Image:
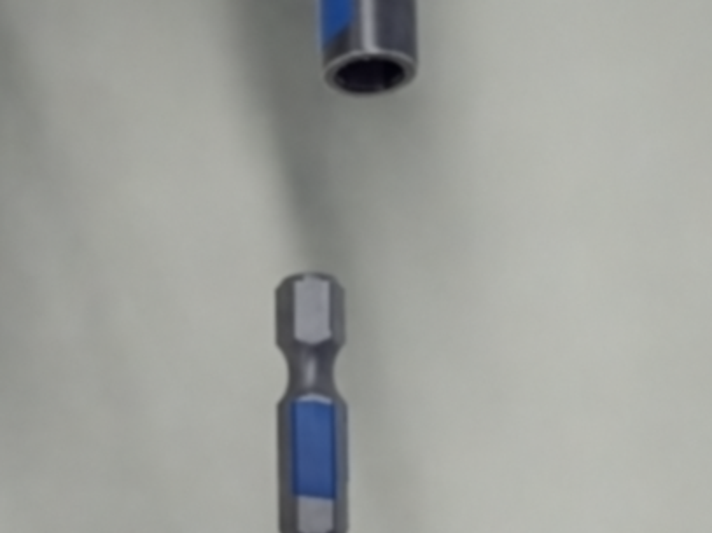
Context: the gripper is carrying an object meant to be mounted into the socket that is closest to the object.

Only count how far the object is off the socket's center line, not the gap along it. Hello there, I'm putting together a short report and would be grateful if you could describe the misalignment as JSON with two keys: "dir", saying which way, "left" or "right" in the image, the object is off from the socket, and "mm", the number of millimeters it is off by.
{"dir": "left", "mm": 6.5}

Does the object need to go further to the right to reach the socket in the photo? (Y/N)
Y

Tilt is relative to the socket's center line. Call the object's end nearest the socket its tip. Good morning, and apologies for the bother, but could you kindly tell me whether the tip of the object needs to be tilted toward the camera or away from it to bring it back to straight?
Away

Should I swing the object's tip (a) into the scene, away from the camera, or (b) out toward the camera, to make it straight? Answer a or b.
a

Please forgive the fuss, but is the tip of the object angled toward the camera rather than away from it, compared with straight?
Yes

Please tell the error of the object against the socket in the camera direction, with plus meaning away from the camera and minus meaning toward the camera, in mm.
-1.7 mm

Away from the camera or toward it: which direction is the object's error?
Toward the camera.

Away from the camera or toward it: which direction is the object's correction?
Away from the camera.
